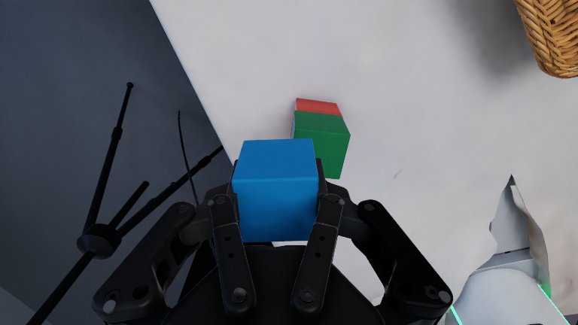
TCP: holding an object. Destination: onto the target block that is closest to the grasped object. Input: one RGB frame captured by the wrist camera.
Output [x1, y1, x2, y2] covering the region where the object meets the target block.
[120, 20, 380, 280]
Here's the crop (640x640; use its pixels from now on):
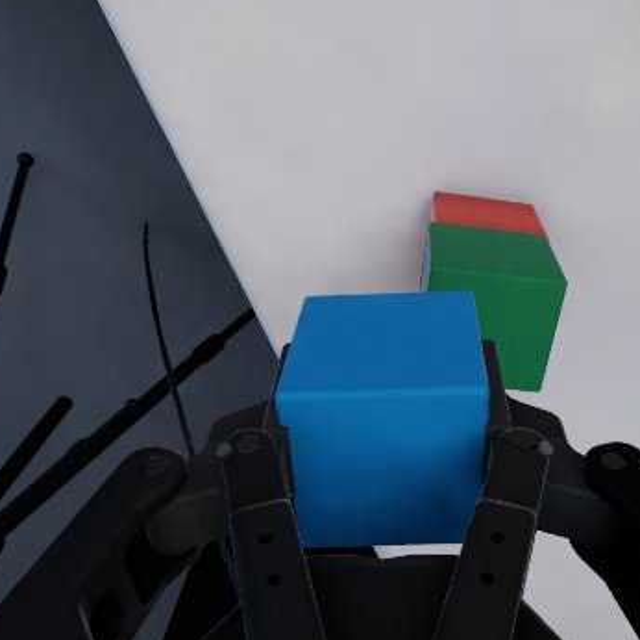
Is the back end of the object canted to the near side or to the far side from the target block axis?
far side
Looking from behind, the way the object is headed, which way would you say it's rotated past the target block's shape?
Counterclockwise.
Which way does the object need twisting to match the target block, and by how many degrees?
Clockwise, 9°
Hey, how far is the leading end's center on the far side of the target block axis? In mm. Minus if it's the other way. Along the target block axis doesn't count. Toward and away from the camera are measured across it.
-17.2
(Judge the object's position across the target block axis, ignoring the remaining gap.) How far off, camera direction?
17.2 mm too close to the camera.
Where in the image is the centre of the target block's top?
[489, 334]
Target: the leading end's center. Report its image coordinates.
[393, 364]
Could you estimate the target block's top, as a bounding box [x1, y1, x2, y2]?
[415, 266, 569, 394]
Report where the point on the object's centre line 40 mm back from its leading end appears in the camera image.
[388, 451]
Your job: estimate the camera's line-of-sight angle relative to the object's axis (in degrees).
33°
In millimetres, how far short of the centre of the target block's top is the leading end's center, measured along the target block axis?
44.9 mm
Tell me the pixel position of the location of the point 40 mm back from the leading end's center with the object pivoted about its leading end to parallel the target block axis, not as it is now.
[389, 446]
